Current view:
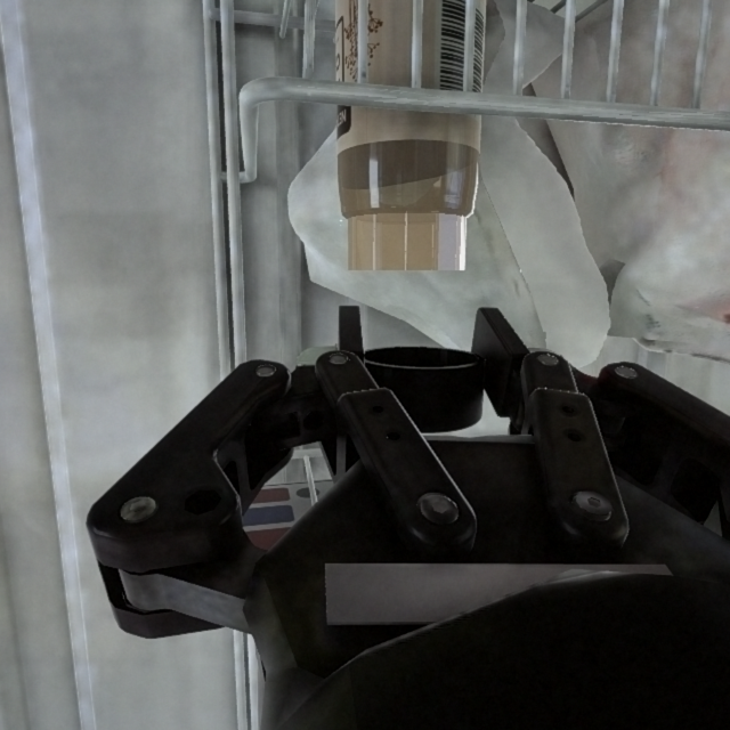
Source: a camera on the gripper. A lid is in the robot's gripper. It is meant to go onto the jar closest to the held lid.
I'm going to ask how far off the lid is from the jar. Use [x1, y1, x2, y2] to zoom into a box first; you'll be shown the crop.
[250, 180, 550, 480]
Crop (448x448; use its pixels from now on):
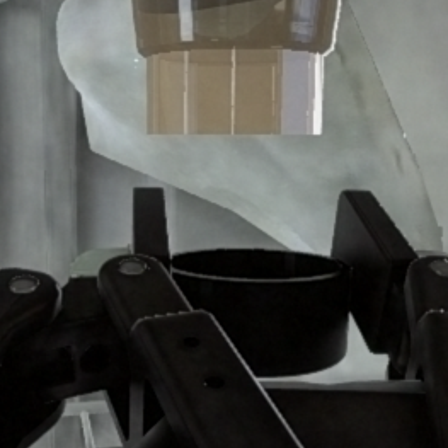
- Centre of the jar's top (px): (232, 135)
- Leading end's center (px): (252, 262)
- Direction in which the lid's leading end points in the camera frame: [0.01, -0.98, -0.19]
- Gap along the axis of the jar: 28.2 mm
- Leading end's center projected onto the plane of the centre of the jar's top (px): (257, 135)
